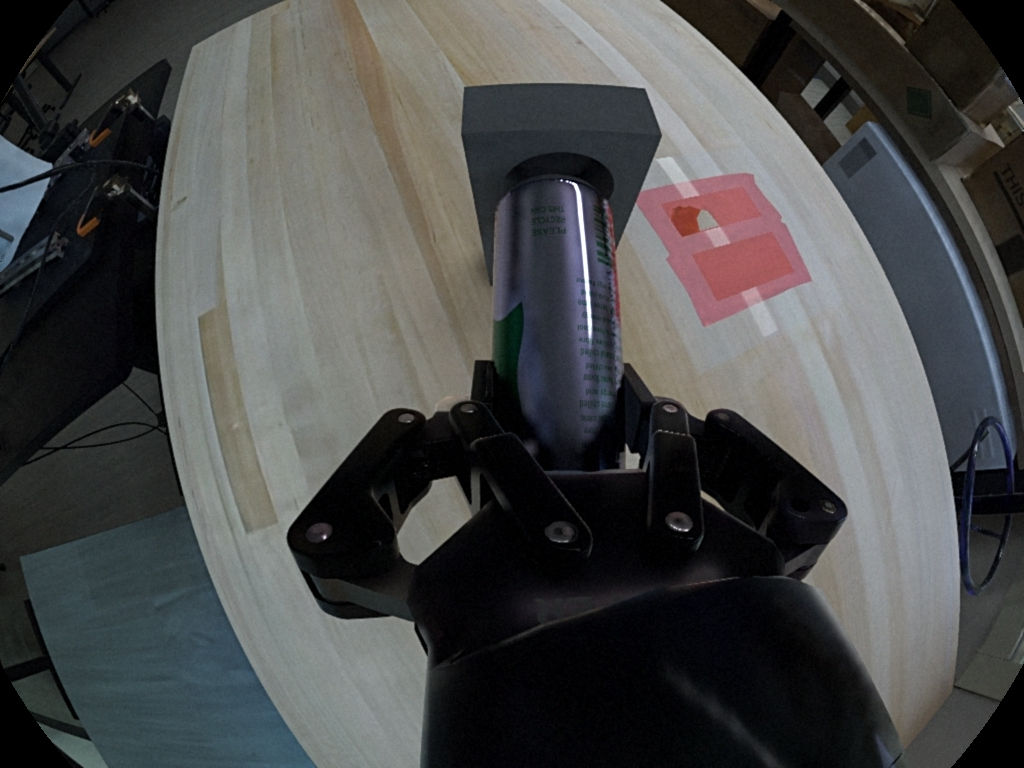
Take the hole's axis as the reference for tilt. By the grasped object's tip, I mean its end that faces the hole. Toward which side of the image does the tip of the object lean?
Right

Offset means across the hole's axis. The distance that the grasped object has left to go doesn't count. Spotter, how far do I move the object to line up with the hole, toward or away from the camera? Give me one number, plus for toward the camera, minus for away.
-4 mm

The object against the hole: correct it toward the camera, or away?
away

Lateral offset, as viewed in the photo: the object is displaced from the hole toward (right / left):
Left

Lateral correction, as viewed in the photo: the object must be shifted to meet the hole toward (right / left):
Right
